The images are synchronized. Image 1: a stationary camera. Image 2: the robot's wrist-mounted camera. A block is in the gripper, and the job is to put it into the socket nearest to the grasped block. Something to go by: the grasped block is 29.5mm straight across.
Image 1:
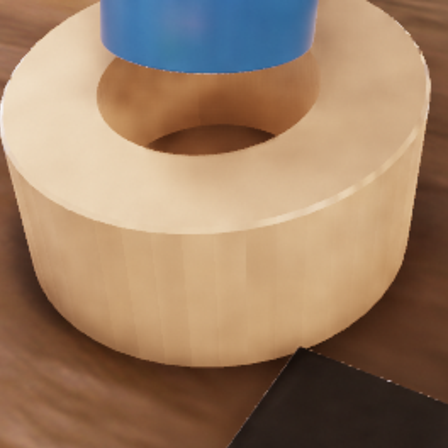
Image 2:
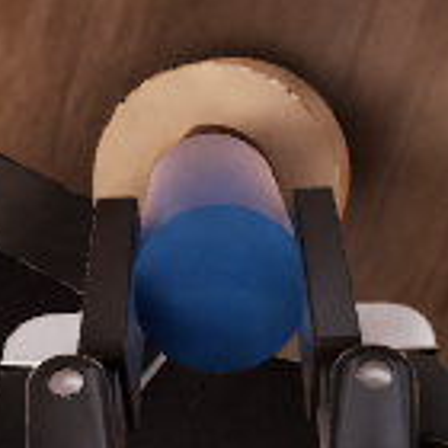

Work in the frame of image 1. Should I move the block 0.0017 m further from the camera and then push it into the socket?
Not yet. That move goes the wrong way. Tilt the block's rear end 6° to the left and 15° nearer to the camera, pivoting on its leading end. Move the block 0.0017 m nearer to the camera. Then push it straight in.
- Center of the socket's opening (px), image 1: (206, 83)
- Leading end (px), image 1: (205, 37)
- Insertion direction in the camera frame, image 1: [0.15, 0.63, 0.77]
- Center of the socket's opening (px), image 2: (211, 191)
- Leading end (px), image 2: (211, 196)
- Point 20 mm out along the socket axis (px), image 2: (188, 209)
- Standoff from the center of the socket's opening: 0.0064 m
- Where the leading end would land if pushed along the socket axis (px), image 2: (218, 191)
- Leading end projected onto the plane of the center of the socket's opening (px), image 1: (207, 76)
